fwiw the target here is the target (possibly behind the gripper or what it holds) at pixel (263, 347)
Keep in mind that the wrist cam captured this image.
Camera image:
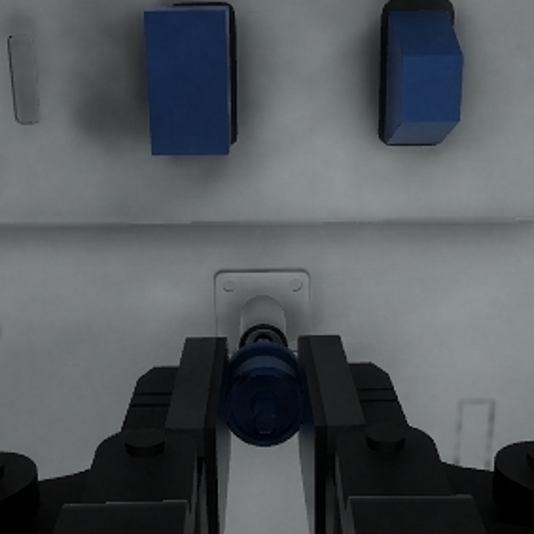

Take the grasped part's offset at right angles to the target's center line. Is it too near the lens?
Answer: No
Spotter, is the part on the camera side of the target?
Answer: No
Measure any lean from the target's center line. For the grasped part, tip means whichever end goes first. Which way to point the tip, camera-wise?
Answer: Toward the camera.
